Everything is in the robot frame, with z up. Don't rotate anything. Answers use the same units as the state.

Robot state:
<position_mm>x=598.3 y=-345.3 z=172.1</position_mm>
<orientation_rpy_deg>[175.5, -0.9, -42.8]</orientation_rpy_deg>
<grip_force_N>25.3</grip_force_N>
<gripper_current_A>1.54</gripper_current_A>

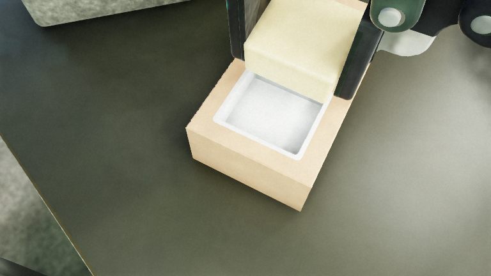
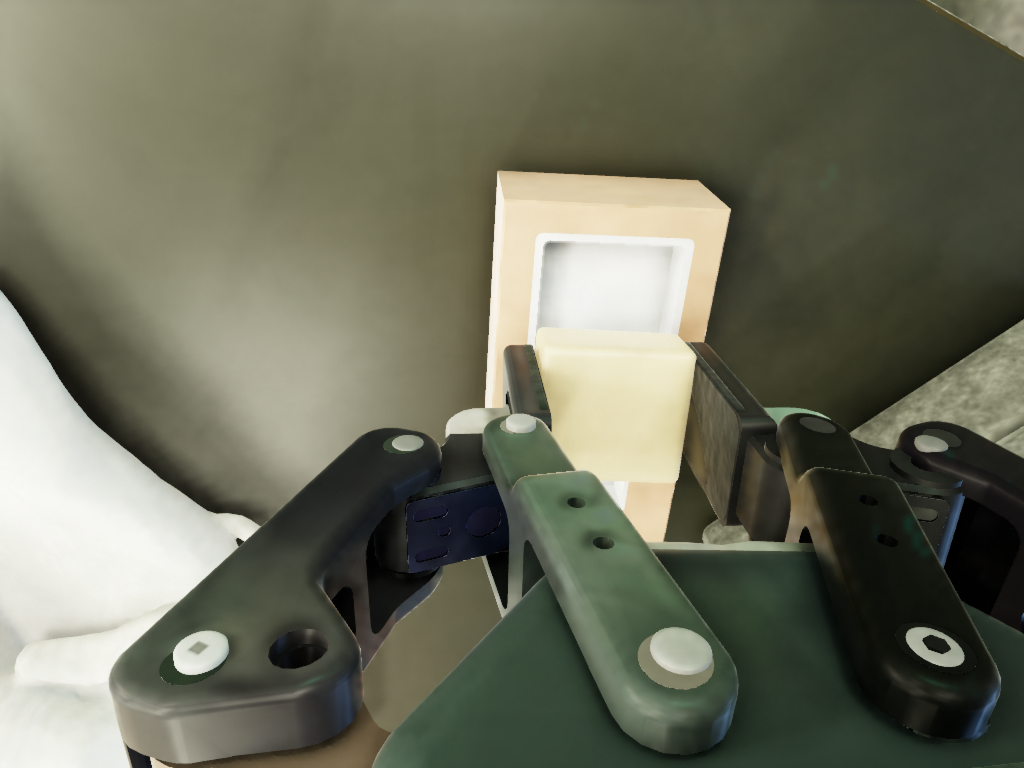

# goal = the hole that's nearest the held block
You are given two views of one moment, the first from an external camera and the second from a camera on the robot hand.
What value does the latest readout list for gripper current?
1.54 A

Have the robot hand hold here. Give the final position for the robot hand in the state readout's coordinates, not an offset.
x=598.3 y=-345.3 z=172.1
